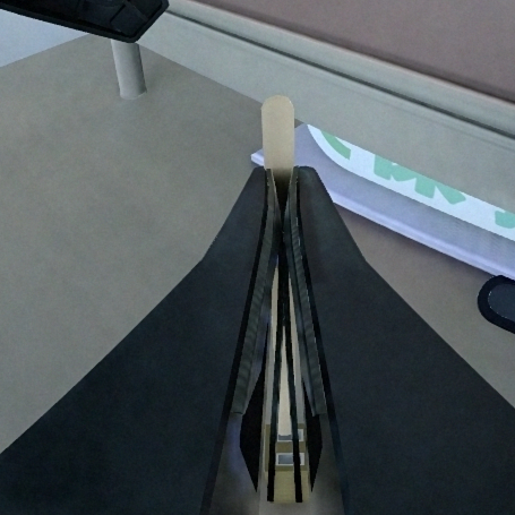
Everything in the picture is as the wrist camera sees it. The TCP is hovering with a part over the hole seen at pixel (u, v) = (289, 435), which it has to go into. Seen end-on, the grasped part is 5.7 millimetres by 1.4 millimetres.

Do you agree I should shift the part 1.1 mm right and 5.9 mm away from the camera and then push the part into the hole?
No. Roll the part 8° clockwise, as seen from its top. Then make that move, and slide it straight in.
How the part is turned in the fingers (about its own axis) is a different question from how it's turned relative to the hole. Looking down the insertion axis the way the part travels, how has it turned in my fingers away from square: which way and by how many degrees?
Counterclockwise, 8 degrees
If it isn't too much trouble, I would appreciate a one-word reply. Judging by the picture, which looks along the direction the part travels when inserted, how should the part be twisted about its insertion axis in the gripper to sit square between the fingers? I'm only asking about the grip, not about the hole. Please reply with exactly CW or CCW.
CW
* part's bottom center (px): [286, 433]
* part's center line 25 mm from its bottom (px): [285, 405]
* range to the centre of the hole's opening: 21.7 cm
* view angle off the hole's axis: 21°
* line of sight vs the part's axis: 23°
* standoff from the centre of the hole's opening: 17.2 mm
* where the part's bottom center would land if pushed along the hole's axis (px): [287, 448]
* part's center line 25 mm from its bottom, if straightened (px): [285, 407]
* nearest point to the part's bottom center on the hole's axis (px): [289, 419]
